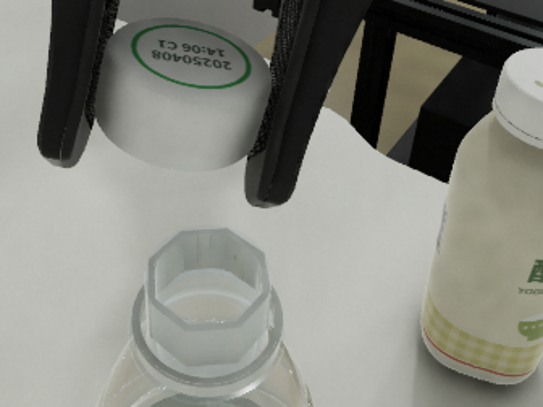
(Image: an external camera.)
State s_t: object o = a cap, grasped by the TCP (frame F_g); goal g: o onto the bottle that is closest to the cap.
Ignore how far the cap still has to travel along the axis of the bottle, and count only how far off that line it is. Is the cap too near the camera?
No
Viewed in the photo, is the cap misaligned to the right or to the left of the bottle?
Left
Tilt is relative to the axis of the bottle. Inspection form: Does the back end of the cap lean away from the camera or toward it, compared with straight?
The back end leans 4.7° away from the camera.
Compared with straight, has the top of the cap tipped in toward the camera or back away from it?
It has tipped 4.7 degrees back away from the camera.
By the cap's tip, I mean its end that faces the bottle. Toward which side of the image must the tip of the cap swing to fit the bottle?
Right
